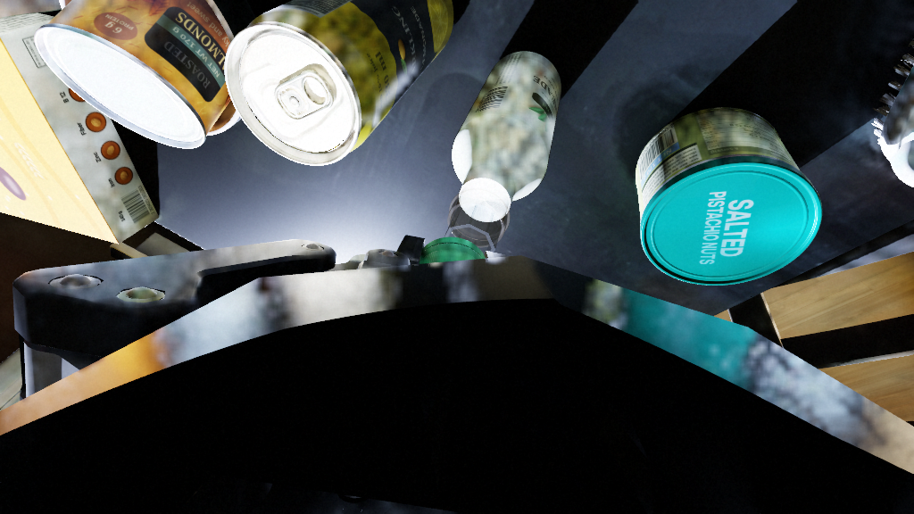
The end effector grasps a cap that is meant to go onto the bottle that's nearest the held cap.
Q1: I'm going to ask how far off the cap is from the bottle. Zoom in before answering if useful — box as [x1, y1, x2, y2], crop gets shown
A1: [420, 170, 540, 290]
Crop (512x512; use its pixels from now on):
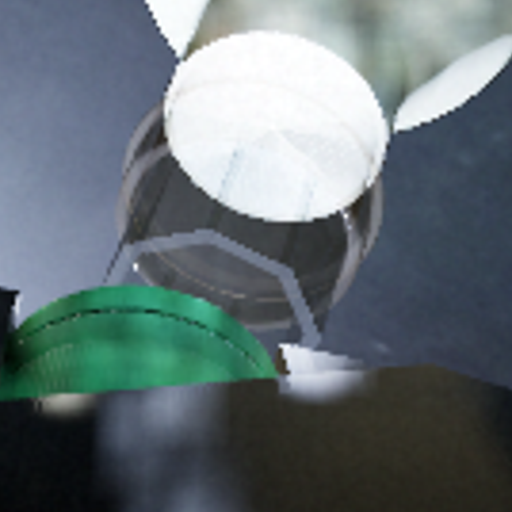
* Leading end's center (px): (136, 401)
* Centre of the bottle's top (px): (204, 319)
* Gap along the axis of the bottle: 1.23 cm
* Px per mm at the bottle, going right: 11.1
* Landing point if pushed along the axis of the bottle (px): (171, 309)
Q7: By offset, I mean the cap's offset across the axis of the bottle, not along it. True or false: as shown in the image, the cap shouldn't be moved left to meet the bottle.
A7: True
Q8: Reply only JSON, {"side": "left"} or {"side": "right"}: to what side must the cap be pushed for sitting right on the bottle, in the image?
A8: {"side": "right"}
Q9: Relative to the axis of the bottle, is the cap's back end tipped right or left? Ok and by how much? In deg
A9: 9 degrees right
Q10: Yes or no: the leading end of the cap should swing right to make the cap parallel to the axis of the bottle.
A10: Yes
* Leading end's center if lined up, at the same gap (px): (172, 412)
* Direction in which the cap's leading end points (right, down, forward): [0.08, -0.63, 0.77]
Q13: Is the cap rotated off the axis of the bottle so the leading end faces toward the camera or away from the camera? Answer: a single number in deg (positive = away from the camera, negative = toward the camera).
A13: 6
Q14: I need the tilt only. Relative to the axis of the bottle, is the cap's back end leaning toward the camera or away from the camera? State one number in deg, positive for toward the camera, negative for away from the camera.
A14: 6
